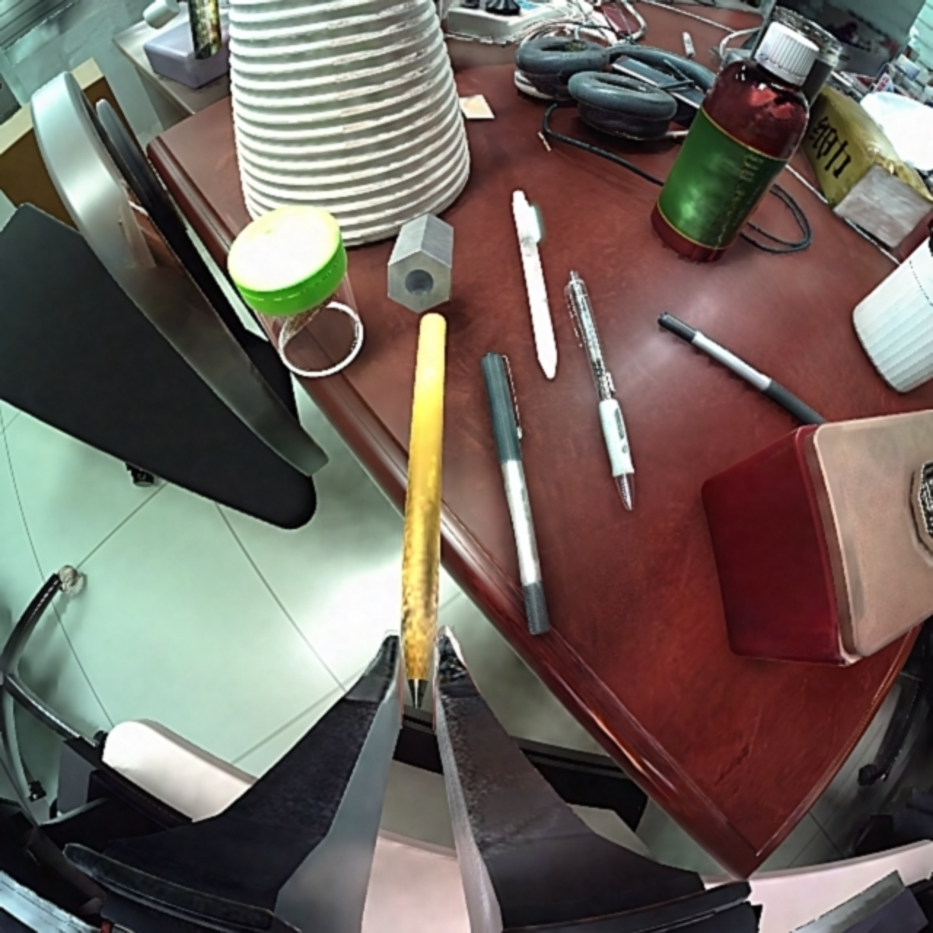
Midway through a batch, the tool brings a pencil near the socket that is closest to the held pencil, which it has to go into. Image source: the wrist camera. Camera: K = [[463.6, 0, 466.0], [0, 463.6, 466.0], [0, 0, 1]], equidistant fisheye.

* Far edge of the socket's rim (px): (417, 295)
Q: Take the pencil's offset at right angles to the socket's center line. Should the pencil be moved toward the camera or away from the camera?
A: toward the camera
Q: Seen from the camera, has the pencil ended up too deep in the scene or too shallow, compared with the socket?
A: Too deep
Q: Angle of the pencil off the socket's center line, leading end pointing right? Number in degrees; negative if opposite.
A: -1
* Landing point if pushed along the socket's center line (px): (433, 316)
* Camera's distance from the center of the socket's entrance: 17.8 cm
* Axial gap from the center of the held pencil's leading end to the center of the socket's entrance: 5 mm
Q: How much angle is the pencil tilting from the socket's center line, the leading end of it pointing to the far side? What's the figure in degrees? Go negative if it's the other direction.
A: -8
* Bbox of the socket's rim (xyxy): [404, 269, 433, 295]
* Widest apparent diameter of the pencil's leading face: 25 px
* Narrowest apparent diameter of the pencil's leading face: 19 px
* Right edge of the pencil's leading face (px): (445, 324)
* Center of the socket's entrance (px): (419, 282)
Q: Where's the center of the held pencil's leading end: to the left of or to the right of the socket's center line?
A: Right
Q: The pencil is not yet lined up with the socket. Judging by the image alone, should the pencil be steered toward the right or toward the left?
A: Toward the left
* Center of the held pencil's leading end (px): (433, 323)
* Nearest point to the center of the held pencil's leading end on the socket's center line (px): (417, 288)
